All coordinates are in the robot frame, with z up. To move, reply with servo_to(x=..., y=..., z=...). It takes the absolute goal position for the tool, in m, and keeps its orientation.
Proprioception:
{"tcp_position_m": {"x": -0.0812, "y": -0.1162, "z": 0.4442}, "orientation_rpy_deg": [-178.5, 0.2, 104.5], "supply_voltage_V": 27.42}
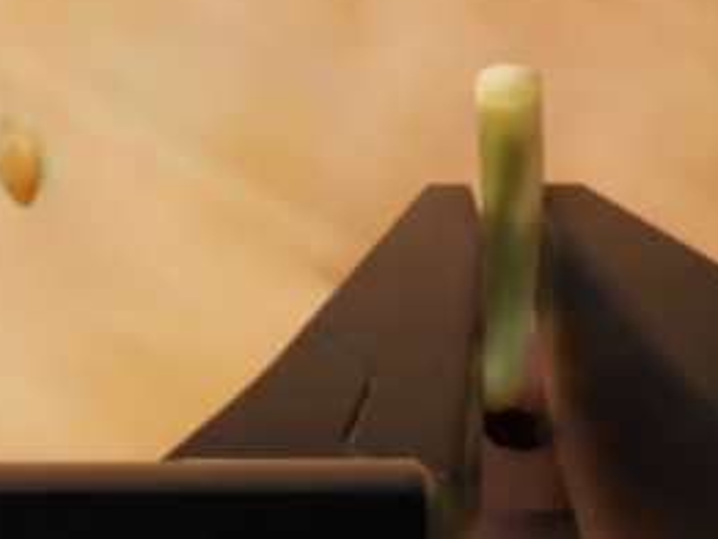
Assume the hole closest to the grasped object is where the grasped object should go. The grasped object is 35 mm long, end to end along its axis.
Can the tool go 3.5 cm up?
servo_to(x=-0.0812, y=-0.1162, z=0.4792)
